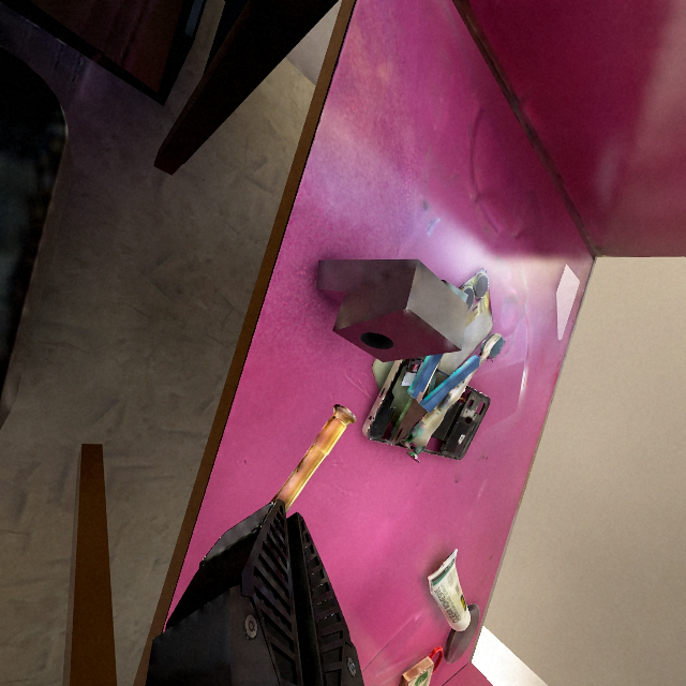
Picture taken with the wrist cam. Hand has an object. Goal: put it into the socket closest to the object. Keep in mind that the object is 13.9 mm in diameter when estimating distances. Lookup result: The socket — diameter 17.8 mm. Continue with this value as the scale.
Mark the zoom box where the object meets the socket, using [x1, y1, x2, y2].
[200, 300, 500, 600]
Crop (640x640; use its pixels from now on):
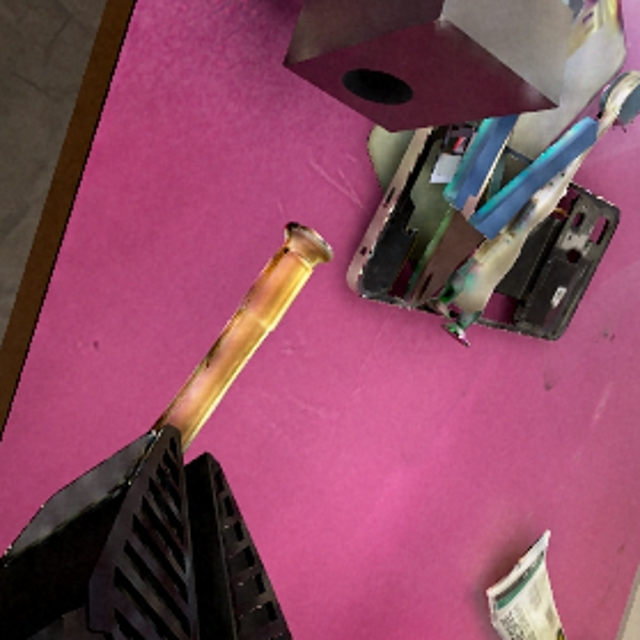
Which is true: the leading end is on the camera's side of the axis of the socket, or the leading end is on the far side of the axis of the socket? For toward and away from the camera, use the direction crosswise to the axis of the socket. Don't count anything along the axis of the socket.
Far side
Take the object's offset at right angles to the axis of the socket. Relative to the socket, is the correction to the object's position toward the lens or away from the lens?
Toward the lens
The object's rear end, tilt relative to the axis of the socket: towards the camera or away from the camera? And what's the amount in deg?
6° towards
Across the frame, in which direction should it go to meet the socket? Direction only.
right
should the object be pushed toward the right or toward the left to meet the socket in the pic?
toward the right
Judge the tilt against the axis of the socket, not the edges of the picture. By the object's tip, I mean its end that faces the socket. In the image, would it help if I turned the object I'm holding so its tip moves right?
No
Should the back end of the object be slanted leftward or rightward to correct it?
It should be slanted rightward.
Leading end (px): (312, 236)
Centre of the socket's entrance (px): (377, 87)
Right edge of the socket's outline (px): (413, 97)
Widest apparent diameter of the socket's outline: 74 px
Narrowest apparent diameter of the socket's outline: 31 px
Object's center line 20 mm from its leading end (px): (262, 307)
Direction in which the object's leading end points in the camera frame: [0.56, -0.70, 0.43]
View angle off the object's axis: 74°
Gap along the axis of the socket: 36.4 mm
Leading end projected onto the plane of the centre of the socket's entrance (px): (352, 99)
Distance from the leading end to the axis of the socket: 12.2 mm
